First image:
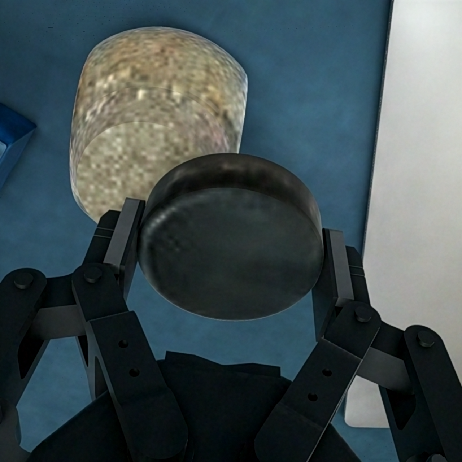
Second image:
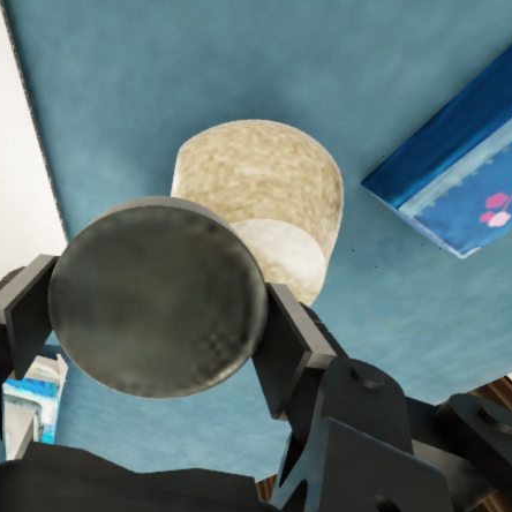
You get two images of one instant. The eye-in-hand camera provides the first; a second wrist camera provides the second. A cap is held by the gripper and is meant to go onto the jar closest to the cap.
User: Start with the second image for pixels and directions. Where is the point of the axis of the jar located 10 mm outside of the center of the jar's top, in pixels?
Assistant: (251, 300)

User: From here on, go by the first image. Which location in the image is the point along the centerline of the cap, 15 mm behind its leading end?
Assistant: (229, 254)

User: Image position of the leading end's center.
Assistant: (232, 226)

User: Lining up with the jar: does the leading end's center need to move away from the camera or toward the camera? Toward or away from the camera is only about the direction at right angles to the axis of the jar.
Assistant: Toward

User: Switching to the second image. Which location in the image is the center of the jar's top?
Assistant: (247, 284)

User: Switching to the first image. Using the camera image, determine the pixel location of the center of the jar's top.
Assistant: (145, 187)

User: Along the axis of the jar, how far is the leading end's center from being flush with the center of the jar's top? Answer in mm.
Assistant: 16.5 mm

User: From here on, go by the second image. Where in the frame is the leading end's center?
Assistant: (156, 293)

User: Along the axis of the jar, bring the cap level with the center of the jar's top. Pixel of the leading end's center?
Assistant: (159, 268)

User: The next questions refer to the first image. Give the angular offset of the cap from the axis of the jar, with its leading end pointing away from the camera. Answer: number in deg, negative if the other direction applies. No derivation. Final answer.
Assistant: -10

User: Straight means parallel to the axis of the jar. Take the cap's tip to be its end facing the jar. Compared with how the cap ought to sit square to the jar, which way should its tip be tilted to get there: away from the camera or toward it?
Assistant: Away from the camera

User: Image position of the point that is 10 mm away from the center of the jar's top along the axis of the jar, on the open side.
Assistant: (141, 199)

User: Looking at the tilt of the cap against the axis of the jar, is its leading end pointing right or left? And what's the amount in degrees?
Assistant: Right, 1 degree

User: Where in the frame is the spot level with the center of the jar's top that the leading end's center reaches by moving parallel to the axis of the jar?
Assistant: (232, 205)

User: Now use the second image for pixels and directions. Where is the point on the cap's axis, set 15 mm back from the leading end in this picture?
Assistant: (154, 314)

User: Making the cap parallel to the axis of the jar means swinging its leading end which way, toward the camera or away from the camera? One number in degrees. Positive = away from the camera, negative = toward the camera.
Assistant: -10
